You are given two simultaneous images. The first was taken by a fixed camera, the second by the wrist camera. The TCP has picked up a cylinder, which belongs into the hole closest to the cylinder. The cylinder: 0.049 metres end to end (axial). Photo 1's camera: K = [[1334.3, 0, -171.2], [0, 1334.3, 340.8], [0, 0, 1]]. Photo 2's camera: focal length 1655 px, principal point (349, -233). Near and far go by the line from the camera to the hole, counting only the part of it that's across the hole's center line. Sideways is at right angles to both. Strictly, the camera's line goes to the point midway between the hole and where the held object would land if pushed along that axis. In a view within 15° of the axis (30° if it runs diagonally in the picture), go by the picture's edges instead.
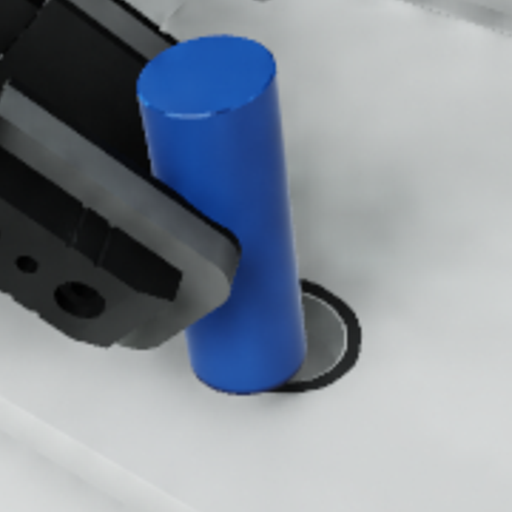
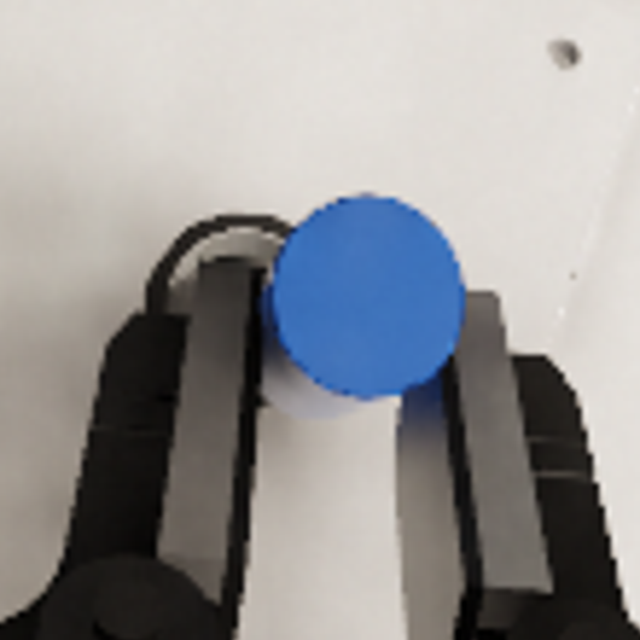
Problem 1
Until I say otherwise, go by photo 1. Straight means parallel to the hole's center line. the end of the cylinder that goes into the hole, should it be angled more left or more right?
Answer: left
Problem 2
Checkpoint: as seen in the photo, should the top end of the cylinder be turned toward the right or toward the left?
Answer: right
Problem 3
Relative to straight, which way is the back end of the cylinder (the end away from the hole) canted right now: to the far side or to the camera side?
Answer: Far side
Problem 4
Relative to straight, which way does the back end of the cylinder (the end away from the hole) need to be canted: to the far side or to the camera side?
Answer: Camera side
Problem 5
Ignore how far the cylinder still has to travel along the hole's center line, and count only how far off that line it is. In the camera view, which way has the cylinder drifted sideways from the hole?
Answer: To the left
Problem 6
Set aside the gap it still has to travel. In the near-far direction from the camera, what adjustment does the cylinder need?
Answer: Move it farther from the camera.
